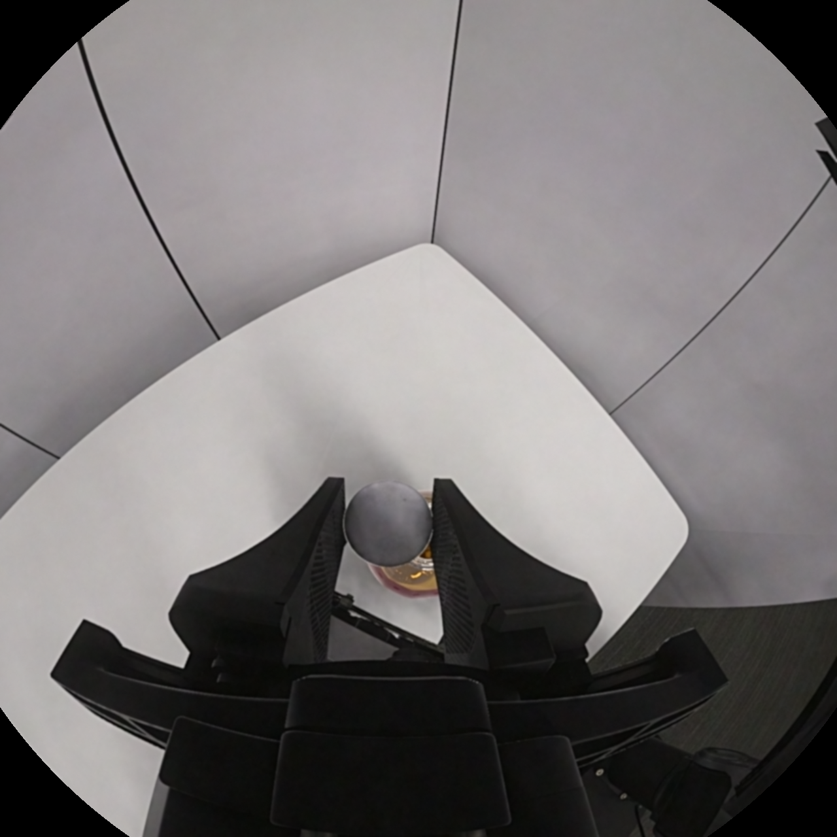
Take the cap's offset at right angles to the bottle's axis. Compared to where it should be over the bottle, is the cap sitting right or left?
left
